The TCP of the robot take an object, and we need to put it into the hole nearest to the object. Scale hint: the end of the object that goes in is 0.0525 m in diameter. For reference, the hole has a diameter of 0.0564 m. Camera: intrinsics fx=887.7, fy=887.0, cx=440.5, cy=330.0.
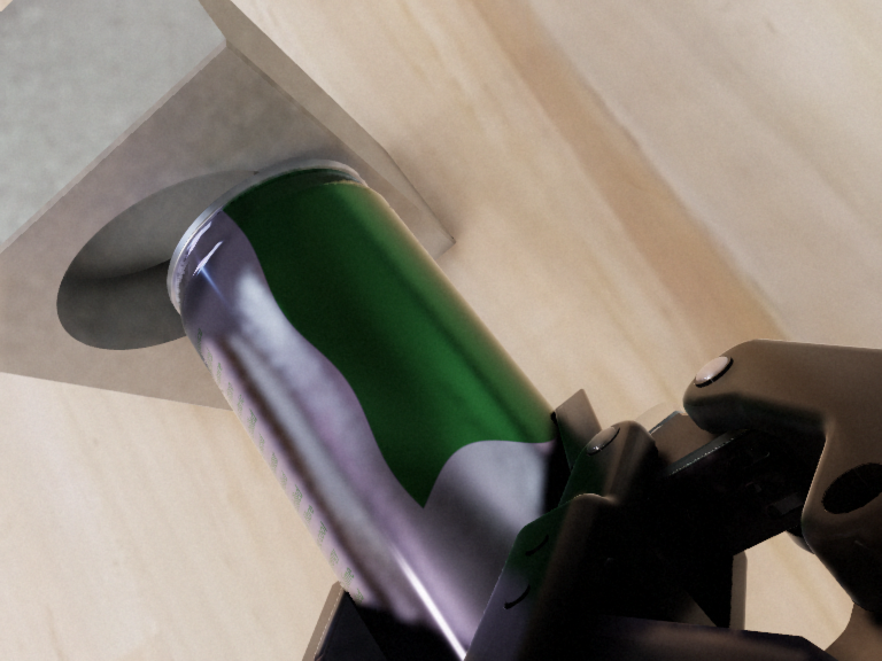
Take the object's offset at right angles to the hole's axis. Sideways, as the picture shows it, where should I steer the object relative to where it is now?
Further left
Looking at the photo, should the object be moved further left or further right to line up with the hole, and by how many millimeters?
Further left, 17.8 mm
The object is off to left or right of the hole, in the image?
Right
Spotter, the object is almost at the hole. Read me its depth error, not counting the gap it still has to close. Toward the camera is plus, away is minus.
-7.0 mm
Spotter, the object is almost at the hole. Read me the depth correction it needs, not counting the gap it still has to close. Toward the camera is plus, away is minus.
+7.0 mm
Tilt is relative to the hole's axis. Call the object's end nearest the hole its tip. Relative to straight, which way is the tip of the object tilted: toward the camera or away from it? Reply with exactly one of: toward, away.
away
